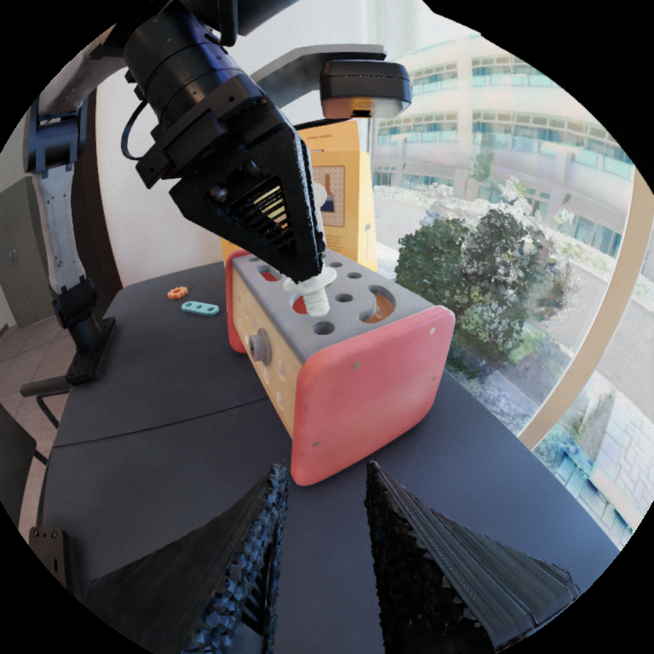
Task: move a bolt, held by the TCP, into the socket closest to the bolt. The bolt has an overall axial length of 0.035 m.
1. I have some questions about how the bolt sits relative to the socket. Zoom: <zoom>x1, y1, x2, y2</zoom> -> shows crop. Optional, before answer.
<zoom>270, 280, 370, 380</zoom>
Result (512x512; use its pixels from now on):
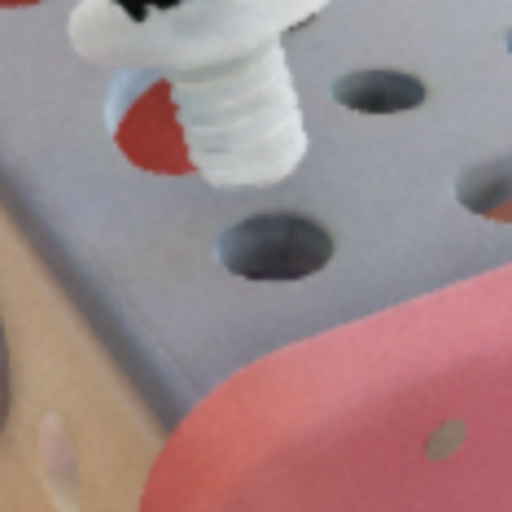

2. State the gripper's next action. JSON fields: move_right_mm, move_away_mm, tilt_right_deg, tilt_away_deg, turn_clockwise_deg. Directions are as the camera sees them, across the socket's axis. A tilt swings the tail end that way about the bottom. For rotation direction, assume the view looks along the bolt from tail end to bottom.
{"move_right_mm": 2.4, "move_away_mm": -2.5, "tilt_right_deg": 14, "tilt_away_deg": -2, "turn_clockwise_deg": 0}

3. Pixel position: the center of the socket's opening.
(274, 245)

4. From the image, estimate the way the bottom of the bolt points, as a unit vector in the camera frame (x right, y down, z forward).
[0.23, 0.83, 0.51]

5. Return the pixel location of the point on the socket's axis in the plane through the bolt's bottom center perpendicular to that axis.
(274, 177)

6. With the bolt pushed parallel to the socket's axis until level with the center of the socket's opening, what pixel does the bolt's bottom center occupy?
(256, 235)
